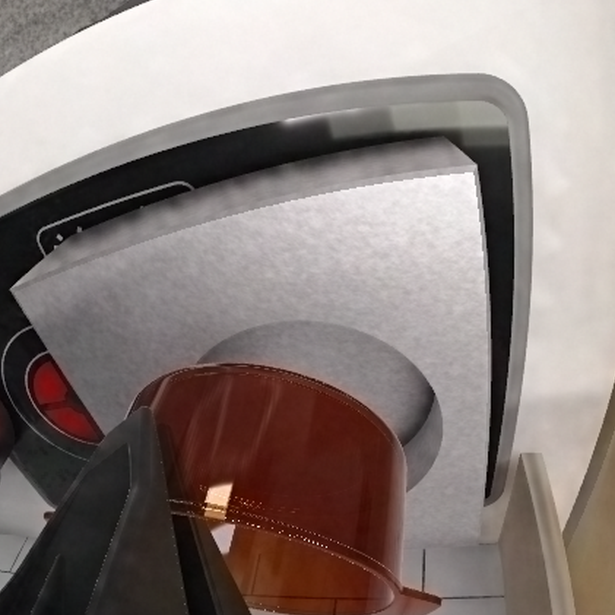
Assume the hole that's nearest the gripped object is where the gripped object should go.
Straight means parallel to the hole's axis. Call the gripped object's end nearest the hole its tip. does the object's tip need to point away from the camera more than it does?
yes

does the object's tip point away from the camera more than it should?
no

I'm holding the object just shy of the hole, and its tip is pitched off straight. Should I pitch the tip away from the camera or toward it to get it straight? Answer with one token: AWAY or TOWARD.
AWAY

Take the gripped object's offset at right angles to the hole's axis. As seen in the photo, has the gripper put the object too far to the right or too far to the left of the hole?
It has put it too far to the left.

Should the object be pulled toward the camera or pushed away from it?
pushed

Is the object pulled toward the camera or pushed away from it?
pulled
